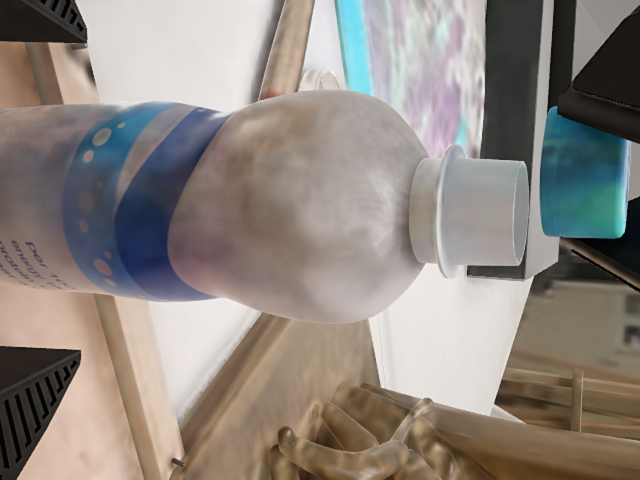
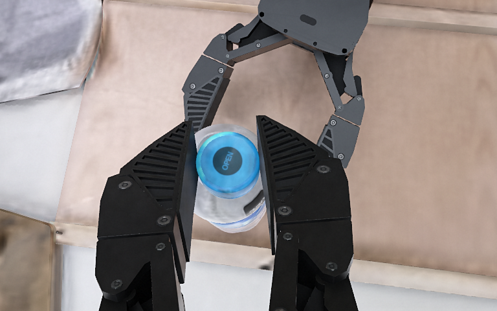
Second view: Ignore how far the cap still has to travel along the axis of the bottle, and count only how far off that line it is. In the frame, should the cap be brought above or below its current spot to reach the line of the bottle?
Above

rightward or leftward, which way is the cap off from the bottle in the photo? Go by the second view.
rightward

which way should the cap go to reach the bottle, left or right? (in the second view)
left
